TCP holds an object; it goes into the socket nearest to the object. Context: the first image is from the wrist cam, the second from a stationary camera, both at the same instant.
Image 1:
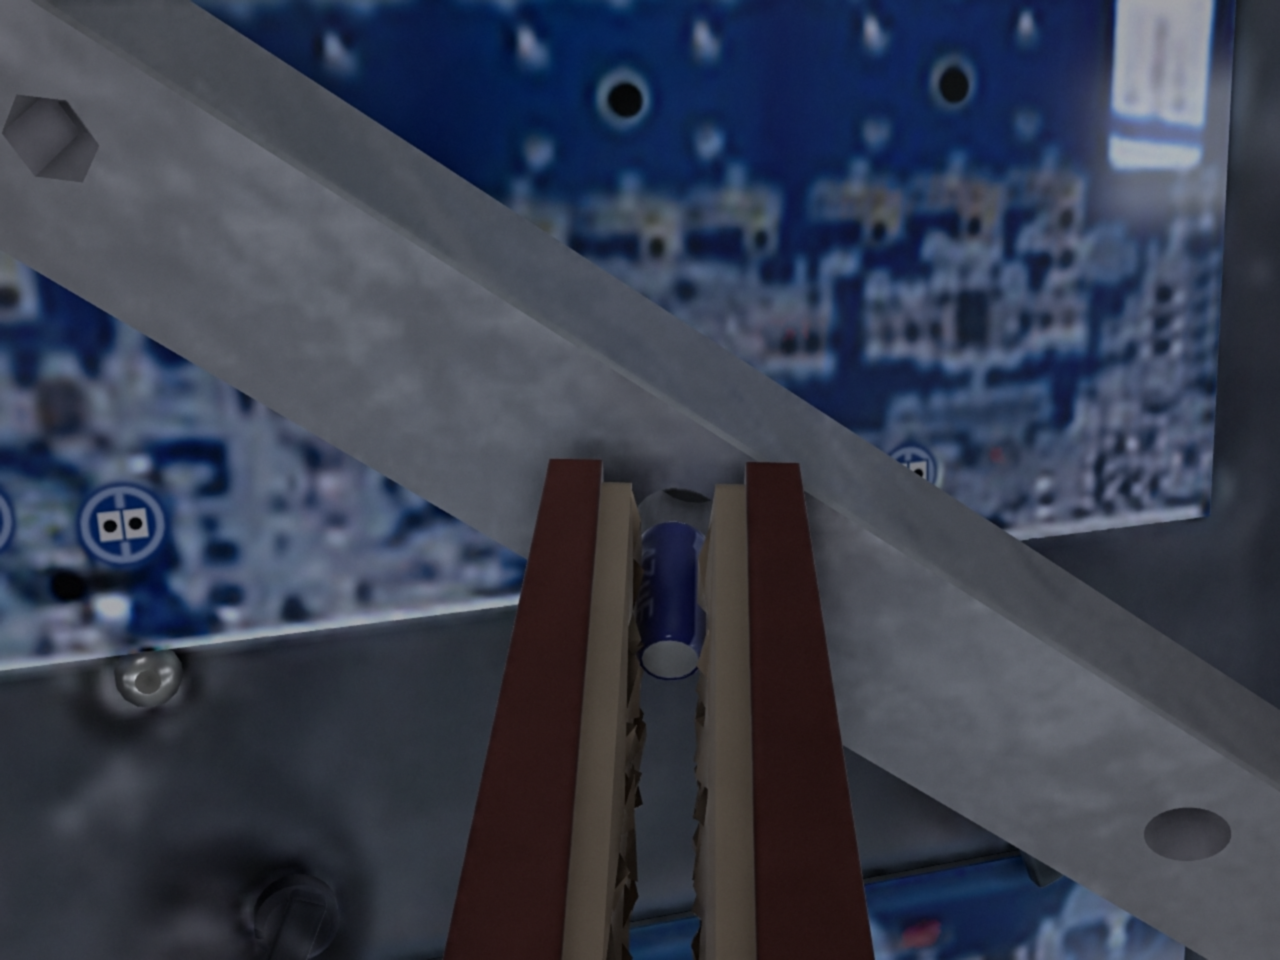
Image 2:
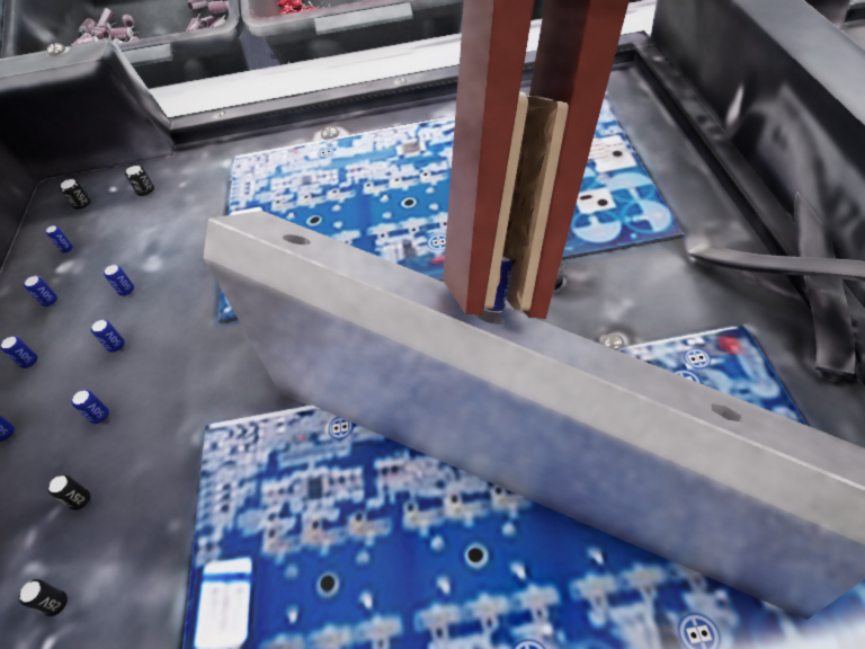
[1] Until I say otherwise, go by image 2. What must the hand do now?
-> Tilt the object's rear end 8° right, pivoting on its leading end. Then push it straight in.
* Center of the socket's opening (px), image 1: (680, 524)
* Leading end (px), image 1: (673, 542)
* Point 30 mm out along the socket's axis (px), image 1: (606, 866)
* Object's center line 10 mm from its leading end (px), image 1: (670, 648)
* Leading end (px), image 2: (492, 309)
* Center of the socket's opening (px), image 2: (489, 317)
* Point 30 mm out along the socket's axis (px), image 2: (534, 176)
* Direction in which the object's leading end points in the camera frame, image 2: [-0.13, 0.93, 0.34]
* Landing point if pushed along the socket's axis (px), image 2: (490, 317)
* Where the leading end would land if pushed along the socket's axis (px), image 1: (676, 525)
